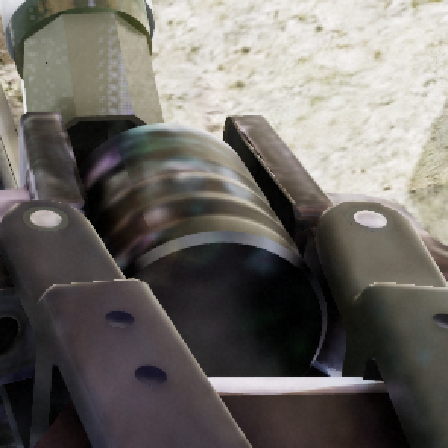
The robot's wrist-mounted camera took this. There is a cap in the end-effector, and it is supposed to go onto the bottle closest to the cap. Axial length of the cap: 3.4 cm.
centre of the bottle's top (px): (98, 157)
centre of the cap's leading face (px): (158, 208)
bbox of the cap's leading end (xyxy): [63, 122, 252, 288]
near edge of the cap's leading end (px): (140, 125)
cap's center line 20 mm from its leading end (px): (185, 276)
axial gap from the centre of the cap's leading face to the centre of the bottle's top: 18.5 mm
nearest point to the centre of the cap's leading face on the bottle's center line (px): (111, 243)
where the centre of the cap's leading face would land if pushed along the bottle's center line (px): (141, 121)
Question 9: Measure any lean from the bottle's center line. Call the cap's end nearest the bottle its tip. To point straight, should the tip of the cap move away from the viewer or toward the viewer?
toward
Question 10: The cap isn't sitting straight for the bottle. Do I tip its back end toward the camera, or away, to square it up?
Away
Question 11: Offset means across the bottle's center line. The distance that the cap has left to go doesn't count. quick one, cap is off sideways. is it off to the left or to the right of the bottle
to the right
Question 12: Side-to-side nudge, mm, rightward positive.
-8.5 mm
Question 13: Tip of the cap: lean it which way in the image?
Right
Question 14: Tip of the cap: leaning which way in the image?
Left
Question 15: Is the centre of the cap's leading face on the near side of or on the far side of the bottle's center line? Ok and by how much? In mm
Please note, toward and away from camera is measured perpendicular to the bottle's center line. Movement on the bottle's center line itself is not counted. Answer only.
8.5 mm to the near side
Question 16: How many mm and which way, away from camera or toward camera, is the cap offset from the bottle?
8.5 mm toward the camera.
